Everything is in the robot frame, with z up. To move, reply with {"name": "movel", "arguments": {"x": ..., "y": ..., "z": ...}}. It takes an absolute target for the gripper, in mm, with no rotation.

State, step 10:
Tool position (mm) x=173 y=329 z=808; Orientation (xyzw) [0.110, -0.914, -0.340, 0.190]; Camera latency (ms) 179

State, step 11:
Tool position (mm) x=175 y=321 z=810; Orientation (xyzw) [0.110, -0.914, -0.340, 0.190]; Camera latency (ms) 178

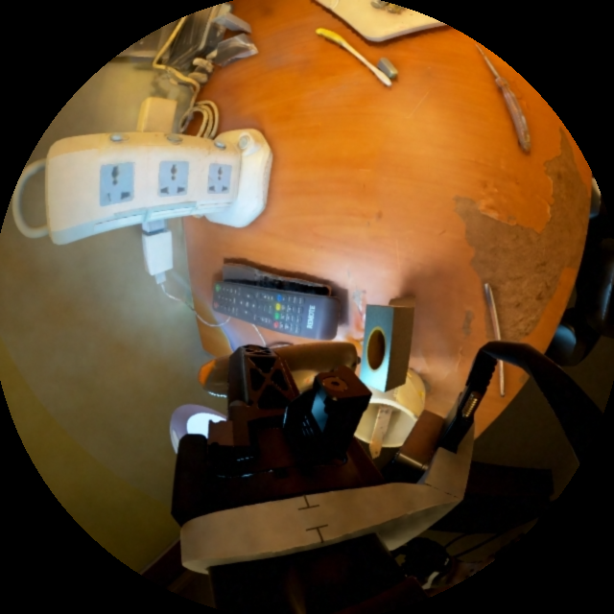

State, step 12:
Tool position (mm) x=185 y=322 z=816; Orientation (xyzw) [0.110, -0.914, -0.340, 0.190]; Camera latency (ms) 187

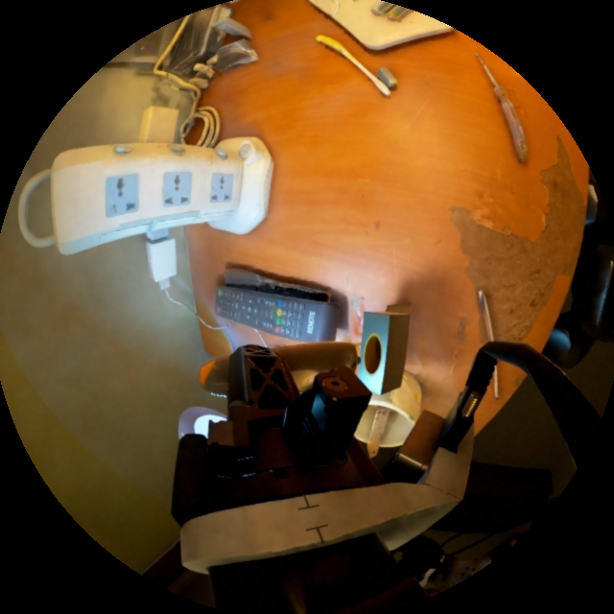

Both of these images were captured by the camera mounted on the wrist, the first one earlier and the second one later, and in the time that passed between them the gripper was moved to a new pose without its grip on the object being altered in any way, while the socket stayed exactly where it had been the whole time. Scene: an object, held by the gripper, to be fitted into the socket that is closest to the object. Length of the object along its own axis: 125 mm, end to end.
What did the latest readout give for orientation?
[0.110, -0.914, -0.340, 0.190]
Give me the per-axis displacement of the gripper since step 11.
x=10 y=1 z=6
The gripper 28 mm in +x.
{"name": "movel", "arguments": {"x": 213, "y": 322, "z": 816}}
